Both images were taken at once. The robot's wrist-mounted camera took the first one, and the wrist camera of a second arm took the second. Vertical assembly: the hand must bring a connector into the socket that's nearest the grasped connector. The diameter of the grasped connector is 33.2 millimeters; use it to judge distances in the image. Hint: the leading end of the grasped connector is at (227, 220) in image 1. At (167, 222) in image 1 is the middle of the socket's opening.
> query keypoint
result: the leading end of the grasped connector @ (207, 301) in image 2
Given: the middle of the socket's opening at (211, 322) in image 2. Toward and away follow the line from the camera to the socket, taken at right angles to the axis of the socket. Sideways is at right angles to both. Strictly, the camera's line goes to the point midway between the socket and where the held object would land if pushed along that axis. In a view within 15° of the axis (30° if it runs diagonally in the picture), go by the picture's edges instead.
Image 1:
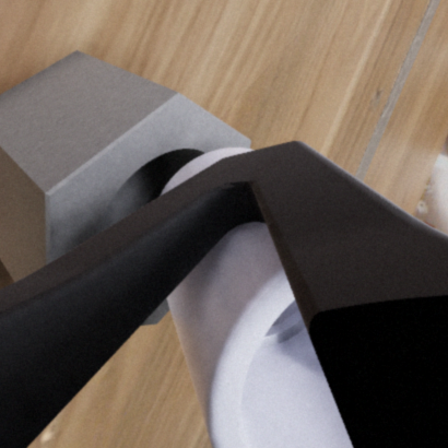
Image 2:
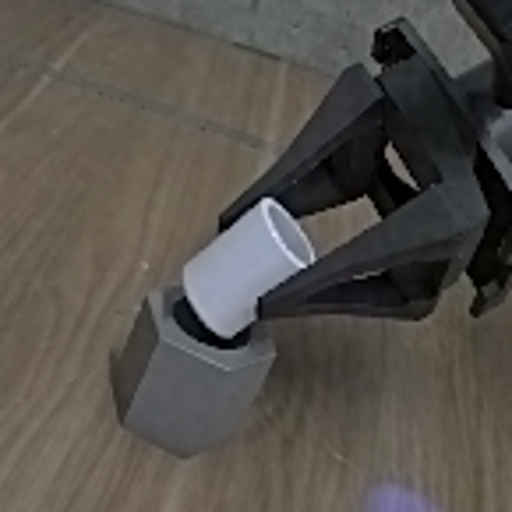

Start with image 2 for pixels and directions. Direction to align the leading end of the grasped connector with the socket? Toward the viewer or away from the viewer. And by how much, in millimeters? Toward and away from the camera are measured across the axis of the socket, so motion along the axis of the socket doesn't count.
6.6 mm away
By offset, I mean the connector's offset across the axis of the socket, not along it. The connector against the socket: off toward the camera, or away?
toward the camera
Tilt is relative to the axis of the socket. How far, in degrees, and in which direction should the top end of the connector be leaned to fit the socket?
29° to the left
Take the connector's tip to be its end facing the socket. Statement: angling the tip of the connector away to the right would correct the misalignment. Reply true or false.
true
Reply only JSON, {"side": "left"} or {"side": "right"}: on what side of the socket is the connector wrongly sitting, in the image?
{"side": "left"}
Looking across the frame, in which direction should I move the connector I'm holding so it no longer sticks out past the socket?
To the right.
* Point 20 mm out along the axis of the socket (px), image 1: (231, 272)
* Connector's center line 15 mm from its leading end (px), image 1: (254, 254)
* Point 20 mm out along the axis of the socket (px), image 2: (229, 278)
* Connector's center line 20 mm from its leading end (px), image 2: (246, 270)
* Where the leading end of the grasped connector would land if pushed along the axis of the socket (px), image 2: (197, 325)
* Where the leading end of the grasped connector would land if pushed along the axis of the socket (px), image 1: (194, 198)
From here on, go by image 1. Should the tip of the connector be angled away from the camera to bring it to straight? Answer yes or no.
no
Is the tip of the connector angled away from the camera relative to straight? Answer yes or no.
yes
